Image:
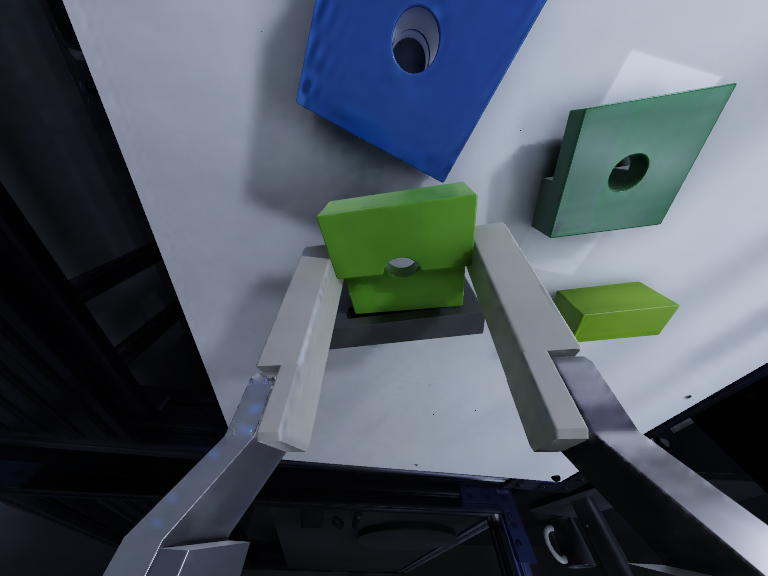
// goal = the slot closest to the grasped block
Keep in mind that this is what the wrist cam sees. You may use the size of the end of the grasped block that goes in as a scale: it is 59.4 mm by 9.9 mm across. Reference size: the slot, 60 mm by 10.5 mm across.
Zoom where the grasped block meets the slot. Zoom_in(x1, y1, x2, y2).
zoom_in(300, 140, 510, 350)
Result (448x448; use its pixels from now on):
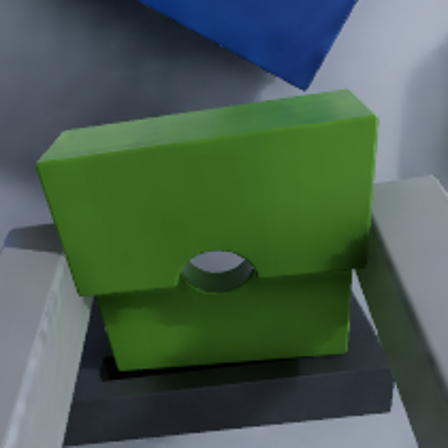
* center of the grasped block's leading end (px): (228,350)
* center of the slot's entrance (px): (208,356)
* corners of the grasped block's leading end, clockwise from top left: (123,347), (339,329), (348,353), (118,371)
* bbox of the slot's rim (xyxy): [97, 331, 326, 382]
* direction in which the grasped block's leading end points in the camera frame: [0.15, 0.80, 0.58]
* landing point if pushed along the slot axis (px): (229,354)
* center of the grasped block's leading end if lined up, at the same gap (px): (208,352)
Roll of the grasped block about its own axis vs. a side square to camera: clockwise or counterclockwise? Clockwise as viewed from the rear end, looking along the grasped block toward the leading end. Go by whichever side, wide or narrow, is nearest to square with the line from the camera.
clockwise
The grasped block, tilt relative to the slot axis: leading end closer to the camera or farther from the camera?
farther
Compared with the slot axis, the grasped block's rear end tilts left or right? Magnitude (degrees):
0.1° right
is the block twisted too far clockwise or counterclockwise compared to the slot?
clockwise
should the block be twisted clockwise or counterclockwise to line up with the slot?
counterclockwise
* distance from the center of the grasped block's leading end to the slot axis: 5.5 mm
